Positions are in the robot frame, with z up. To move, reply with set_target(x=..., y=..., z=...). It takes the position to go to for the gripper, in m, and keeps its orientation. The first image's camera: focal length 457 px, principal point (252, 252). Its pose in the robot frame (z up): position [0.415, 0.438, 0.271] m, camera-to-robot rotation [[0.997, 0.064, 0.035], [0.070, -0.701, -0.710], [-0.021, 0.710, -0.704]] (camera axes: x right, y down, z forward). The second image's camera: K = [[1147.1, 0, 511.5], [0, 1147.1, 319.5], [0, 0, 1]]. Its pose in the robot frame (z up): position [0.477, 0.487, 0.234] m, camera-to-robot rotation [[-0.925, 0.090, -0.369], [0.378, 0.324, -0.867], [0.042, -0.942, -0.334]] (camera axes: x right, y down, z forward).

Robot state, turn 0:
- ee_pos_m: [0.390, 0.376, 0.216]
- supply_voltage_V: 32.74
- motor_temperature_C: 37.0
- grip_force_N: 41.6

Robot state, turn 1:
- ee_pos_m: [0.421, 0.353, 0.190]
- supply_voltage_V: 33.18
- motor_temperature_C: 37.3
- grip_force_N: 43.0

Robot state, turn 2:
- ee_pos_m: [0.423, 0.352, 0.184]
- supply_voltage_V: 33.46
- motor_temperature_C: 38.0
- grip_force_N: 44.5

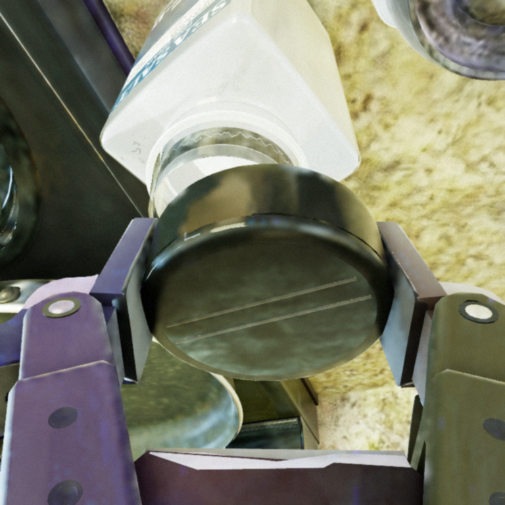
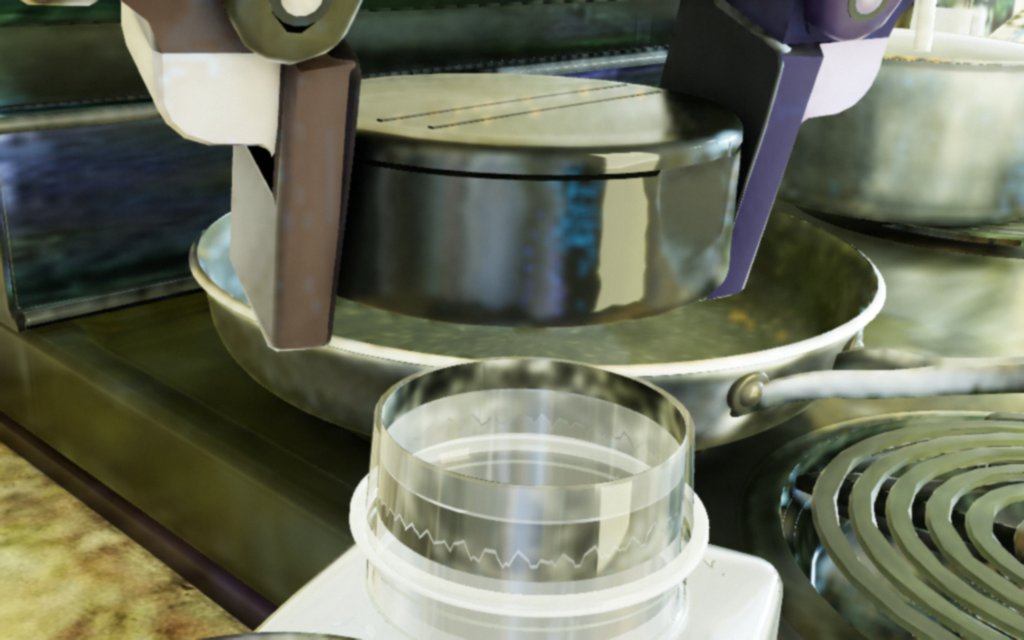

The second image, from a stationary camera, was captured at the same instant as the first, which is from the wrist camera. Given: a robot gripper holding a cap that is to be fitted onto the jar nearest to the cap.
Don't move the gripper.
set_target(x=0.423, y=0.352, z=0.184)
